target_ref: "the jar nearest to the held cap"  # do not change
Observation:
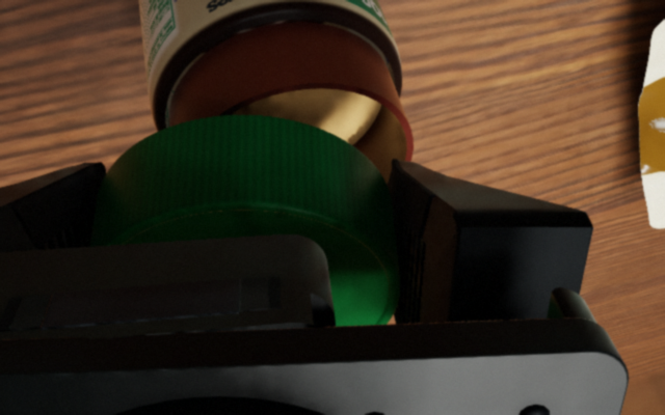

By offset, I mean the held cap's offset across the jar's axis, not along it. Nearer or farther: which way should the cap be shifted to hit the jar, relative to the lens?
Farther
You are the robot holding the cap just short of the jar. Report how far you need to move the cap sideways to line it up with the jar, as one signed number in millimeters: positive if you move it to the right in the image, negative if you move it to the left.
+14.7 mm
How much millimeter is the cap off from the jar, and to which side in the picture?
14.7 mm to the left
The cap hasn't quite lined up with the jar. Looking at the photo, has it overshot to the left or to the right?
It has overshot to the left.
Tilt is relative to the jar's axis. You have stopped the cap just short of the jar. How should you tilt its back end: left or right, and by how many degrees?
Right, 9.3°
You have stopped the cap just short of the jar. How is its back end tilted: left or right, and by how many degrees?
Left, 9.3°
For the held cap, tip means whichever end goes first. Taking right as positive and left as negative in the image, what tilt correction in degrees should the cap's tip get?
-9.3°
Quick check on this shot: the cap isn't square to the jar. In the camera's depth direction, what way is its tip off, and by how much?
Away from the camera, 3.8°
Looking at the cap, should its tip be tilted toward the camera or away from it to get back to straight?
toward
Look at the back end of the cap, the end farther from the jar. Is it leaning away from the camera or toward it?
Toward it
